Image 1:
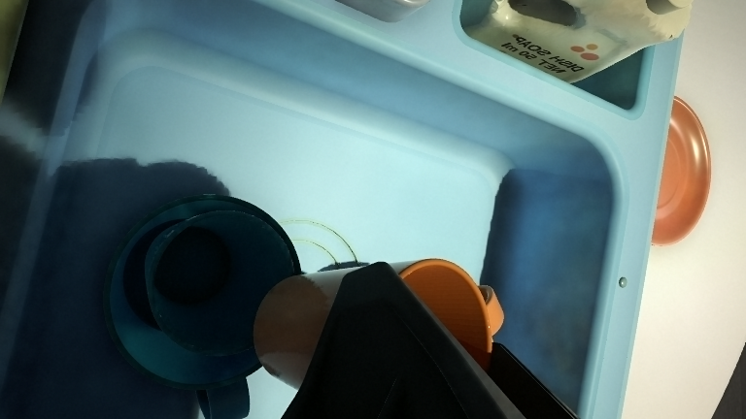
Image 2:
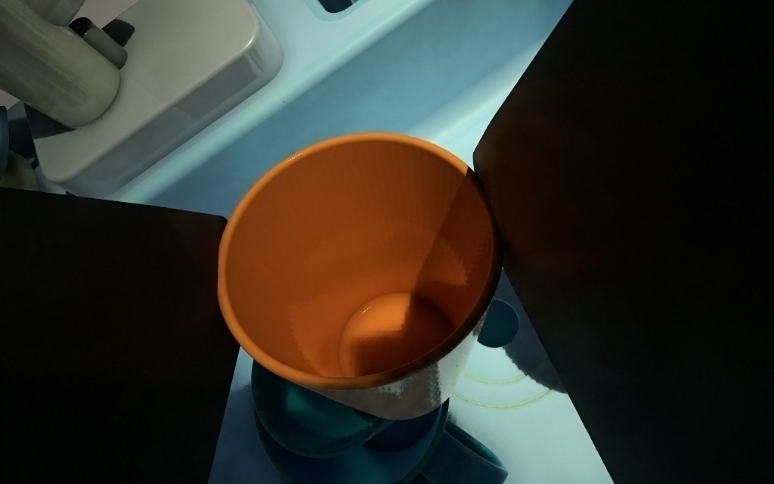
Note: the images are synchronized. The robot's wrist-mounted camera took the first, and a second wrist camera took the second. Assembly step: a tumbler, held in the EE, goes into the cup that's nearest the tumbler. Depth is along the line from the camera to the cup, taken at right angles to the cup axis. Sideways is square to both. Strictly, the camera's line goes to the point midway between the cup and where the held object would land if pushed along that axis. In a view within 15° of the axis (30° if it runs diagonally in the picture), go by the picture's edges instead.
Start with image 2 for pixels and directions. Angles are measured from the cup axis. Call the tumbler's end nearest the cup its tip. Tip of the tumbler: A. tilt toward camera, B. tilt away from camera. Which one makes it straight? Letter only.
A
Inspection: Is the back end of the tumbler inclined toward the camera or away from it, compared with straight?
The back end is inclined 5° toward the camera.
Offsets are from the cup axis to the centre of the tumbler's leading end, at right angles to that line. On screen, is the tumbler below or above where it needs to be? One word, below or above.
above
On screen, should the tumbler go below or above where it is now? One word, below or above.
below
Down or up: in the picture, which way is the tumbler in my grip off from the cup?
up
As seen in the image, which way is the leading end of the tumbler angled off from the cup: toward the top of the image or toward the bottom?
bottom
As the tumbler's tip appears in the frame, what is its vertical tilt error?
Tip tilted down
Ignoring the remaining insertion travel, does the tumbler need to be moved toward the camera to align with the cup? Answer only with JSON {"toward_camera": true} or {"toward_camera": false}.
{"toward_camera": false}
